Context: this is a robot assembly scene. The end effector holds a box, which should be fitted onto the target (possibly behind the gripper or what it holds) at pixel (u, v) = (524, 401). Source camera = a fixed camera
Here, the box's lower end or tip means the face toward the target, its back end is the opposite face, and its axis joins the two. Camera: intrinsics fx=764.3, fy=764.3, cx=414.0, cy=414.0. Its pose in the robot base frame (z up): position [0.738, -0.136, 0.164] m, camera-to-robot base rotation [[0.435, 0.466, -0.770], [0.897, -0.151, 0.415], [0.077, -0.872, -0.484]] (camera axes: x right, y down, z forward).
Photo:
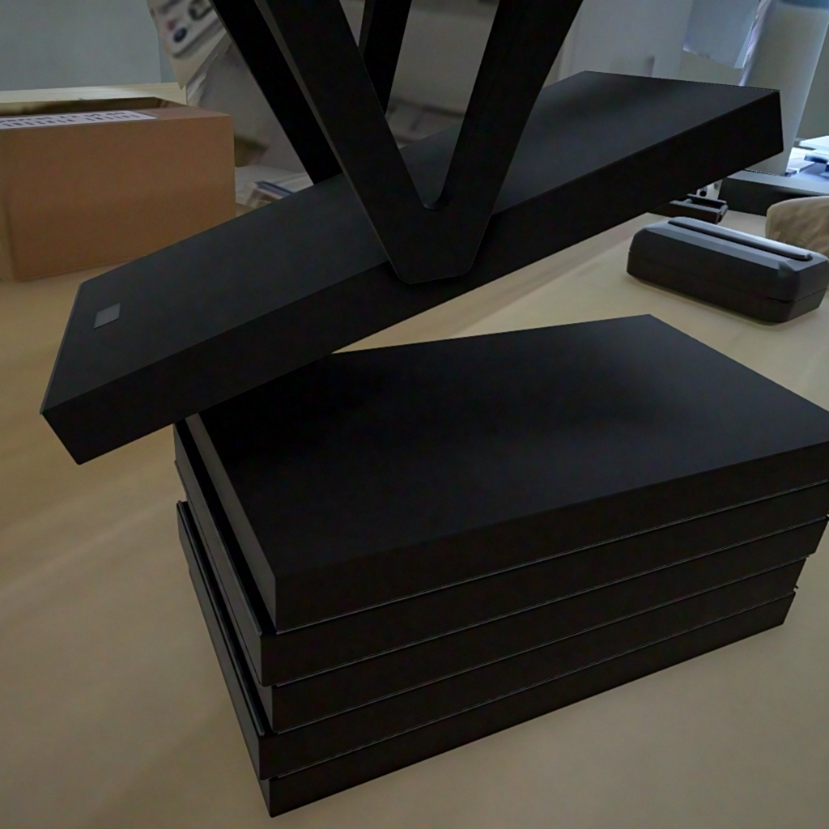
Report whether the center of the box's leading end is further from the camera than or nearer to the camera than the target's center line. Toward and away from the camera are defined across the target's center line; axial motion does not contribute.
Further
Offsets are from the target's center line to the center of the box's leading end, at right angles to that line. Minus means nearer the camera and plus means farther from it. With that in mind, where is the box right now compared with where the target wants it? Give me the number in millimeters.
+8.6 mm
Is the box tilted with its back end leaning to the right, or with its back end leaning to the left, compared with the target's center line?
Left
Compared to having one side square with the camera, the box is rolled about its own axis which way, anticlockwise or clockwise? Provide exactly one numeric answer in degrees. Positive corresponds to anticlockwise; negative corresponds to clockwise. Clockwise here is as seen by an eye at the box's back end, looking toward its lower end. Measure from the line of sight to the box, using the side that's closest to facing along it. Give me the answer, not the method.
9
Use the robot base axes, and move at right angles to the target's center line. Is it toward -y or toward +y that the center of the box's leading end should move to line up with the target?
+y
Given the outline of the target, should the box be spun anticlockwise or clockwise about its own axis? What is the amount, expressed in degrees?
9° anticlockwise
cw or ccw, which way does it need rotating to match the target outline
ccw
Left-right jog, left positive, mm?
-38.8 mm
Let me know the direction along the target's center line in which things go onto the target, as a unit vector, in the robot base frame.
[0.00, 0.00, -1.00]
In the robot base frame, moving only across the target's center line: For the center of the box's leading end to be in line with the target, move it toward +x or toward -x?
+x
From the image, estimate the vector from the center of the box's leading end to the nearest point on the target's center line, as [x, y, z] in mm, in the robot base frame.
[27.5, 28.7, 0.0]
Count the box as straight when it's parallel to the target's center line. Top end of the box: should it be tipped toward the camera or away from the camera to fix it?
away
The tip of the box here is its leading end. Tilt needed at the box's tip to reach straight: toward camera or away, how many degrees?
Toward, 6°
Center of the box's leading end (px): (393, 250)
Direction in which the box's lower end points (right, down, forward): [0.32, 0.80, 0.51]
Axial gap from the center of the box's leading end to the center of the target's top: 35.0 mm
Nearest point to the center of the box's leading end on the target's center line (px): (545, 276)
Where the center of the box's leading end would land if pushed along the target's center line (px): (385, 372)
